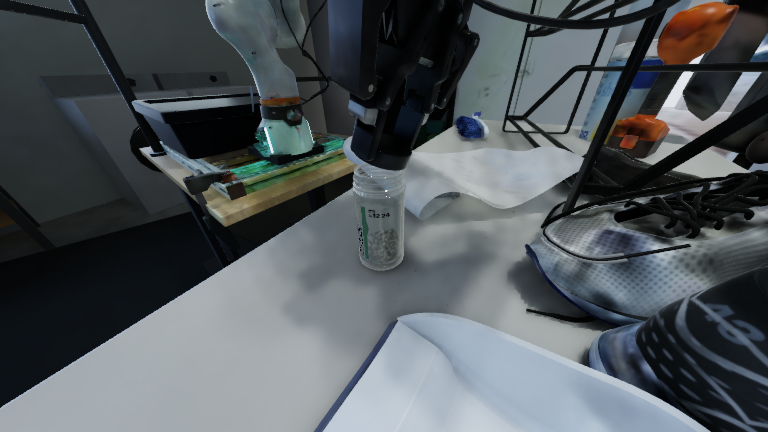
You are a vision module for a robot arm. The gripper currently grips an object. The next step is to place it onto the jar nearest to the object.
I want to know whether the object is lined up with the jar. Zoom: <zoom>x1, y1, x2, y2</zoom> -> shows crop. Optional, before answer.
<zoom>320, 120, 420, 220</zoom>
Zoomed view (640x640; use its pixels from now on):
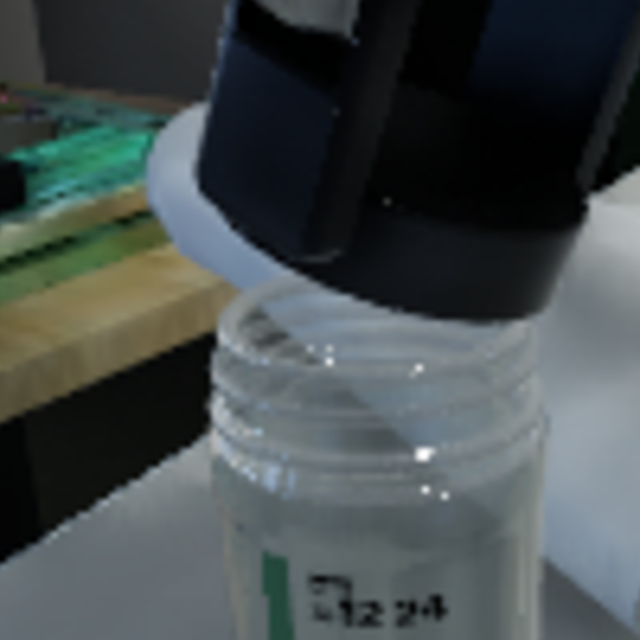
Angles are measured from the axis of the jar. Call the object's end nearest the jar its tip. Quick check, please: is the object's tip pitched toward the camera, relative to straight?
No
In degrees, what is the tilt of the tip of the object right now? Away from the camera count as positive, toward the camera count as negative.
+5°
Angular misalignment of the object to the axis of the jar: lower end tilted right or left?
Left
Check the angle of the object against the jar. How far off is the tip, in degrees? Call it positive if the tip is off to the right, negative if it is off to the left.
-19°
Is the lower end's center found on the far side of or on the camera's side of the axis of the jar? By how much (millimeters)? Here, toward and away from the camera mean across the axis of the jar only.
Can't tell exactly from this view: somewhere between 1 mm to the camera's side and 10 mm to the far side. A closer look or another angle would help.
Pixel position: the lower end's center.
x=385, y=231
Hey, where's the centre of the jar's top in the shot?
x=373, y=311
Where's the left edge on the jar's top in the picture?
x=214, y=316
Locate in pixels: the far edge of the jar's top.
x=372, y=259
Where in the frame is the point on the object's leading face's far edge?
x=386, y=168
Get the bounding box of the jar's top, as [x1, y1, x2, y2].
[216, 259, 532, 373]
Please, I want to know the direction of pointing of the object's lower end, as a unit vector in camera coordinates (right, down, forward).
[-0.30, 0.77, 0.56]
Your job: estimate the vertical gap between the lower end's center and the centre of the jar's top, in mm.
9 mm
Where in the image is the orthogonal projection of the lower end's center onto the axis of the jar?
x=371, y=248
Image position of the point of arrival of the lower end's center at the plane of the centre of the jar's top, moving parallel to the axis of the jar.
x=387, y=293
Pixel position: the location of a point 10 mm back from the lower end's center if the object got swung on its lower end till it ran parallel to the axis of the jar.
x=383, y=157
